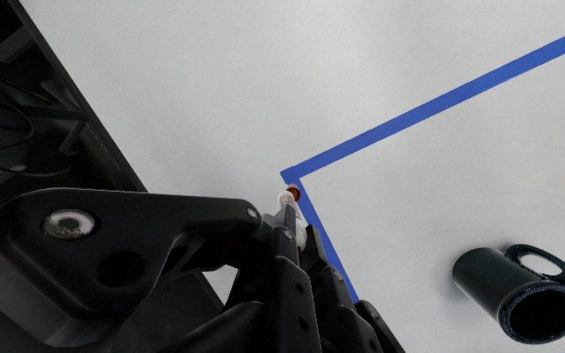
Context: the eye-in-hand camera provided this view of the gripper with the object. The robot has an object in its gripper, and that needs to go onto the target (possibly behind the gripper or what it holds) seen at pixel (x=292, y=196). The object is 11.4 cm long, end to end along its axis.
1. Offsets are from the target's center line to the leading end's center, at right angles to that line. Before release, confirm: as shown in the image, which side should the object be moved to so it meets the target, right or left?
Right
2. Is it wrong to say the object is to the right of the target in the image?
Yes
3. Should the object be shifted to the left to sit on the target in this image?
No
